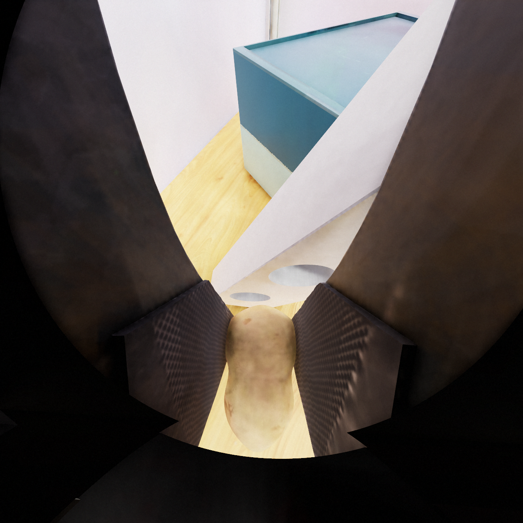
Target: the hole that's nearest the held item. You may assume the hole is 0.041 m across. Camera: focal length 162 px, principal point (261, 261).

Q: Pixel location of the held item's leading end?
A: (262, 305)
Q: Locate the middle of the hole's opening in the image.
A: (301, 277)
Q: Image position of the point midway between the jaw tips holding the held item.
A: (262, 314)
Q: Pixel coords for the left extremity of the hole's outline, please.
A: (268, 277)
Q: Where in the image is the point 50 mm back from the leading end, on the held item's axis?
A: (258, 420)
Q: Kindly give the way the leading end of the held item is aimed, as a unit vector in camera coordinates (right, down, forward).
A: [0.04, -0.91, 0.42]
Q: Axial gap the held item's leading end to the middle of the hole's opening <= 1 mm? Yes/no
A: no
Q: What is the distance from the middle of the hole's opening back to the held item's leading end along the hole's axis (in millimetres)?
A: 18 mm
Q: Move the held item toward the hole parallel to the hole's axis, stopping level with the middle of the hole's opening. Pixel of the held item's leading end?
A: (263, 275)
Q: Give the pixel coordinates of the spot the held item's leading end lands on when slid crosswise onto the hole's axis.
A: (303, 307)
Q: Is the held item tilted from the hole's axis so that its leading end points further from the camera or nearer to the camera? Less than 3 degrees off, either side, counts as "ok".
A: ok
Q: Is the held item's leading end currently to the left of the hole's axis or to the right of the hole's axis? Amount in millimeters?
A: left, 23 mm
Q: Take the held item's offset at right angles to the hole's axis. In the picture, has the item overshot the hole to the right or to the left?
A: It has overshot to the left.
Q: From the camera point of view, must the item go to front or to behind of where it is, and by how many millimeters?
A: To behind, 5 mm
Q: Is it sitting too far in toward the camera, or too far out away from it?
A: Too far in toward the camera
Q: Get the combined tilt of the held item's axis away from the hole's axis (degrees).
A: 1 degree
